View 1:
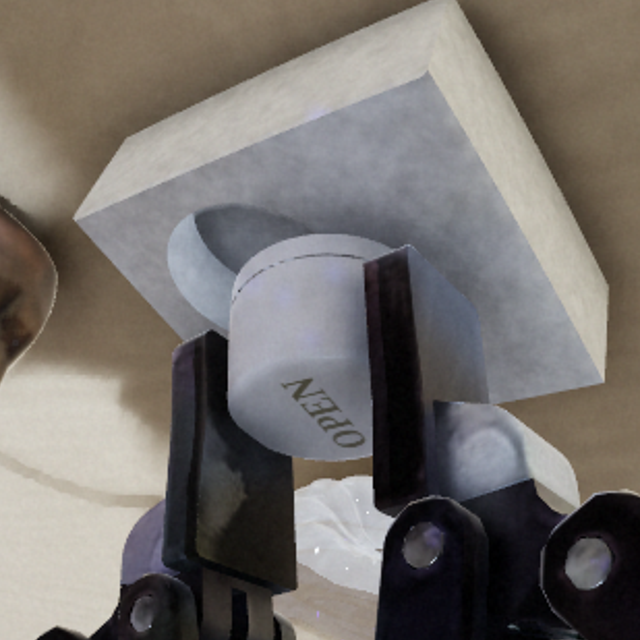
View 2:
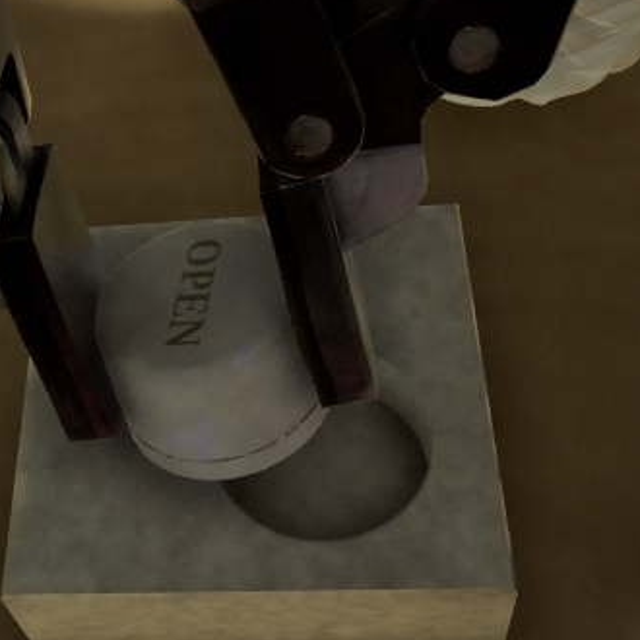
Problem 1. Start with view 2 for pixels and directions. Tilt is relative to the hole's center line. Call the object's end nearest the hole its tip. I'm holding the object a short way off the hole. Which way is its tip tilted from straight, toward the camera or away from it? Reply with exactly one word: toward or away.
toward
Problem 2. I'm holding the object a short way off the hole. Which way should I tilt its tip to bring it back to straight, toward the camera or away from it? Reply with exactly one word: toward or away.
away
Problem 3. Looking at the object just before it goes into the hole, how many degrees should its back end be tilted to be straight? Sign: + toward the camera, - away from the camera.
+11.9°
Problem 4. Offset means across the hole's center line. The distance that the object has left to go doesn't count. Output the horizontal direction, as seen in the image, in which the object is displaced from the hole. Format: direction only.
left
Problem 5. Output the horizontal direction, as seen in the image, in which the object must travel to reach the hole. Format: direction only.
right
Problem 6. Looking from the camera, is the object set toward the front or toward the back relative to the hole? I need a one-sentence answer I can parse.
It is set toward the back.
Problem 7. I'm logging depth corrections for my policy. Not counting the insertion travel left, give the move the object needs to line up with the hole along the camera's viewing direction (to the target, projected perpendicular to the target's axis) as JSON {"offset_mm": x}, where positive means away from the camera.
{"offset_mm": -6.7}
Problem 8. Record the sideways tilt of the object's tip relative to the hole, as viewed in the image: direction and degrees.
Right, 6.9°
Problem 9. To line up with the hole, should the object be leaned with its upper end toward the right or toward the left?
Its upper end should be leaned toward the right.
